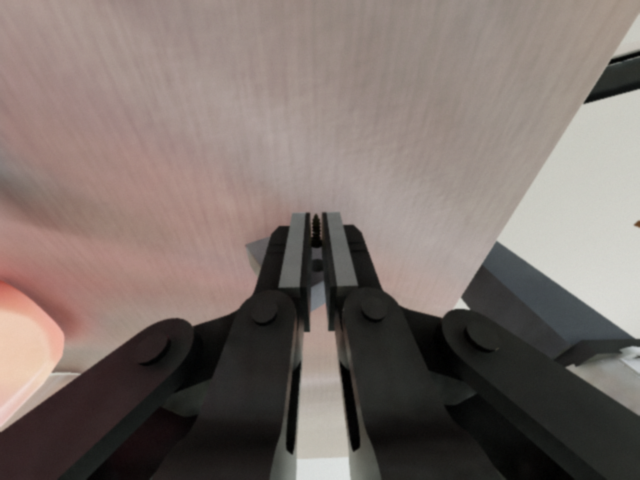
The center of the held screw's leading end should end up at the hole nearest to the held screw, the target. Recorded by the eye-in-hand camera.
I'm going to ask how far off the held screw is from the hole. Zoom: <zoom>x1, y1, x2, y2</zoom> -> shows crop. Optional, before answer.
<zoom>250, 150, 380, 280</zoom>
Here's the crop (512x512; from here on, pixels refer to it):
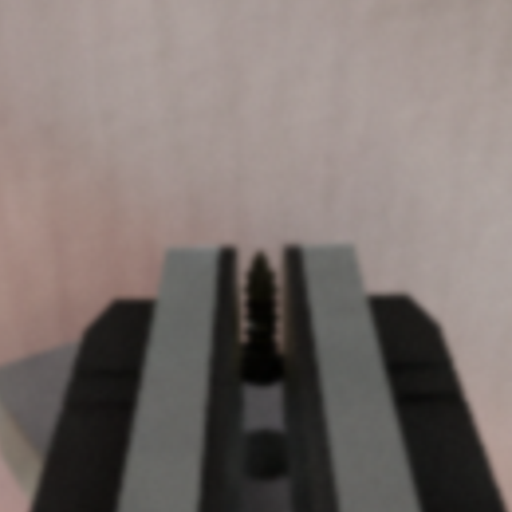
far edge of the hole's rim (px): (264, 429)
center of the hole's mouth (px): (264, 453)
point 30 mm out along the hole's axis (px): (263, 236)
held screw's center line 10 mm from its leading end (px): (261, 293)
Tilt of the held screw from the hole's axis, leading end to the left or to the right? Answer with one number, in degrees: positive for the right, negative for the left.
1
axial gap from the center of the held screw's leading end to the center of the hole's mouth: 15.9 mm
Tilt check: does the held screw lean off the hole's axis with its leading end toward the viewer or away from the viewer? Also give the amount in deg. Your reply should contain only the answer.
3 degrees toward
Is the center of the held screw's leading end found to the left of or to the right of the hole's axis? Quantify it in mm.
0.2 mm left
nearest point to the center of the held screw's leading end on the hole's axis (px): (264, 348)
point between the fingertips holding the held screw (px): (262, 363)
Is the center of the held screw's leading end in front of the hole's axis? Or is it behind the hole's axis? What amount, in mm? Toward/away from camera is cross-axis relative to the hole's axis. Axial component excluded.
5.4 mm in front
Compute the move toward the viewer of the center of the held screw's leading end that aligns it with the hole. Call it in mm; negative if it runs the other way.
-5.4
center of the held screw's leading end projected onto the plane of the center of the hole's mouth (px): (263, 483)
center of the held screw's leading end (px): (262, 376)
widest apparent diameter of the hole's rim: 78 px
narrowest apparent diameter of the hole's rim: 52 px
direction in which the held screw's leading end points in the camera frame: [0.01, 0.86, 0.51]
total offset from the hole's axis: 5.4 mm
